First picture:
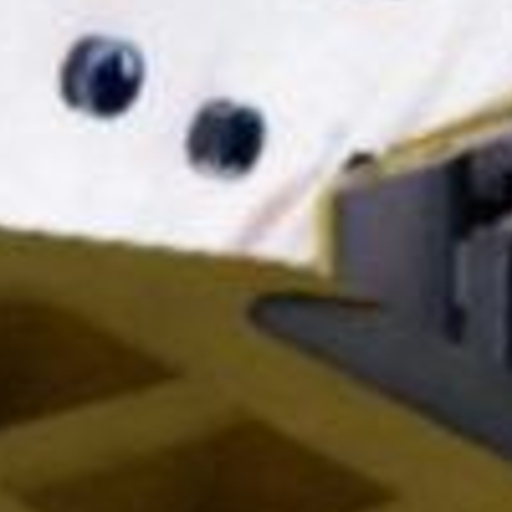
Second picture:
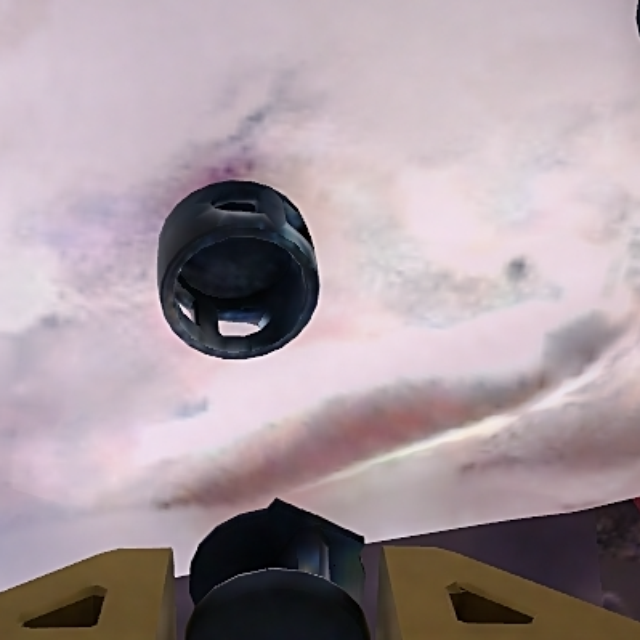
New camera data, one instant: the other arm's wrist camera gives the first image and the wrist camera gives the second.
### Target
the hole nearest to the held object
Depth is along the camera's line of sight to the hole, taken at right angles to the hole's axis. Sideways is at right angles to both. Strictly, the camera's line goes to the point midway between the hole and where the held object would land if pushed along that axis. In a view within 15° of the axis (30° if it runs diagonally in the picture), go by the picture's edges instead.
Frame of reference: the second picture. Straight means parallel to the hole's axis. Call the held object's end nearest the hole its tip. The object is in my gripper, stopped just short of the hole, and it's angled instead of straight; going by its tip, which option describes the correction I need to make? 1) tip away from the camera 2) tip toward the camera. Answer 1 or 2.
2
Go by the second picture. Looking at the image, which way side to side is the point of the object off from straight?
Right
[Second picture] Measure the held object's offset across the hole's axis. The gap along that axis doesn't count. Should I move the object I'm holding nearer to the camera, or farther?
I should move it nearer.
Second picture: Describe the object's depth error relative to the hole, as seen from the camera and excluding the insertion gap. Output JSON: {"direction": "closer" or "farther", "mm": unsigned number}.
{"direction": "farther", "mm": 2}
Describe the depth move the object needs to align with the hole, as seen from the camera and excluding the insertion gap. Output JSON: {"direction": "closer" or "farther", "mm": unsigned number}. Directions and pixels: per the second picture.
{"direction": "closer", "mm": 2}
